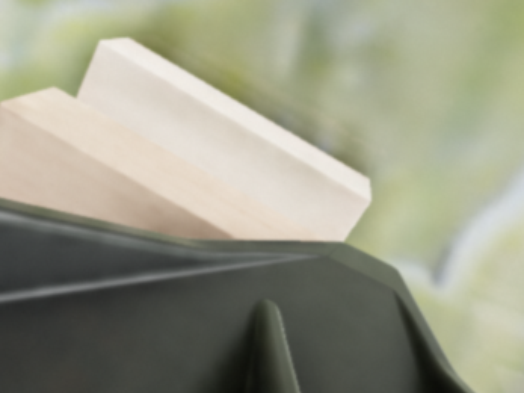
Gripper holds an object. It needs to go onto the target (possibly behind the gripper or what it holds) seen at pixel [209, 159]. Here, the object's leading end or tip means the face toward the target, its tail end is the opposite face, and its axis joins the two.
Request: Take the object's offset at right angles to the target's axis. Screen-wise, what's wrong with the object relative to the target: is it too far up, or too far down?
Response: It's too far down on the screen.
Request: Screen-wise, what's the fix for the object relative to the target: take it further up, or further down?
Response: Take it further up on the screen.
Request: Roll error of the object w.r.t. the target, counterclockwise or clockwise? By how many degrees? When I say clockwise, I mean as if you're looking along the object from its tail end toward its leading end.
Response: counterclockwise, 2°
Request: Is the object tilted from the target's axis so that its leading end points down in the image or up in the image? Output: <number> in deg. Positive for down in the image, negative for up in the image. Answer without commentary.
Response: -1
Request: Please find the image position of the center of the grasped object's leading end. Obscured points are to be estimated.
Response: [198, 231]
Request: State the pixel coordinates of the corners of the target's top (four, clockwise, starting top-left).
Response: [98, 37], [374, 200], [318, 280], [63, 124]
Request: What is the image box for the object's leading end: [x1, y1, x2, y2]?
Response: [19, 85, 405, 373]
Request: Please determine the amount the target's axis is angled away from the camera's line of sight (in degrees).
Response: 25°
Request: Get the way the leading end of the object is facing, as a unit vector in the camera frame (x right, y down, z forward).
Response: [0.21, -0.25, 0.94]
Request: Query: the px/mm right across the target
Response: 4.0
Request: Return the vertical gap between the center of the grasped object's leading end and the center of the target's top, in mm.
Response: 25 mm
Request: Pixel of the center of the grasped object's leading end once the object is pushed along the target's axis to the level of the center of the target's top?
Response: [231, 186]
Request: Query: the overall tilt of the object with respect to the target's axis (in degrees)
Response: 1°
